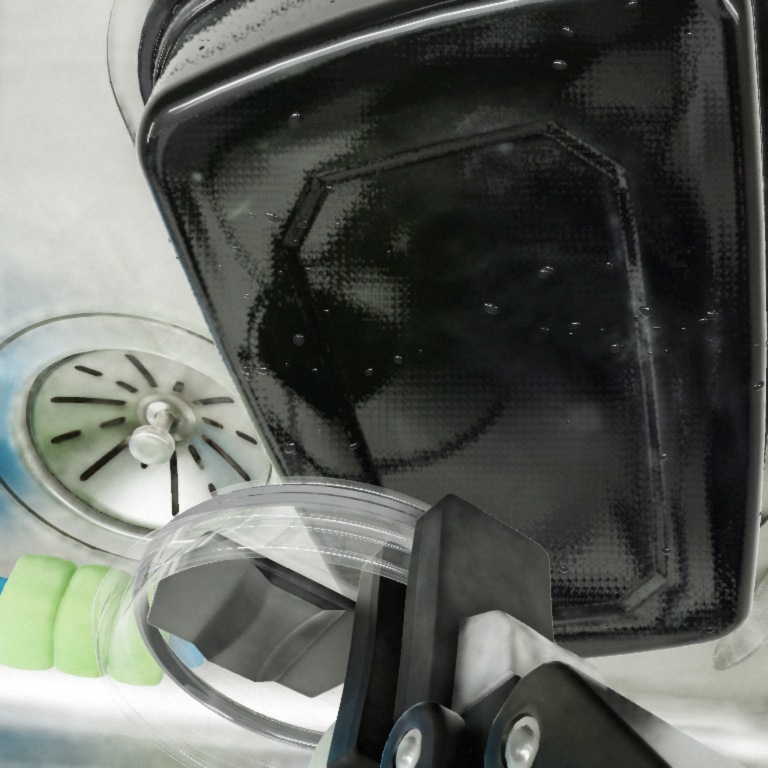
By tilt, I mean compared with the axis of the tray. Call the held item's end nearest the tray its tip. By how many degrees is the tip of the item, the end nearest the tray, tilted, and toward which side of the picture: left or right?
4° to the right
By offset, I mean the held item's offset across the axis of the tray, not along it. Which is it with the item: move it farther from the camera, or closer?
Move it closer to the camera, 18.6 mm.
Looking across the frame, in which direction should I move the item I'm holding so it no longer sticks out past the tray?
To the right.
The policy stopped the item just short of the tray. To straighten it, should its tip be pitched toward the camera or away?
Its tip should be pitched toward the camera.
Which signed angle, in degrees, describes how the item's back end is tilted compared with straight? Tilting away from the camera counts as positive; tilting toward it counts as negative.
-2°
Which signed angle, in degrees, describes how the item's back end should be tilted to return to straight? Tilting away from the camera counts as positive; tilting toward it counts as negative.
+2°
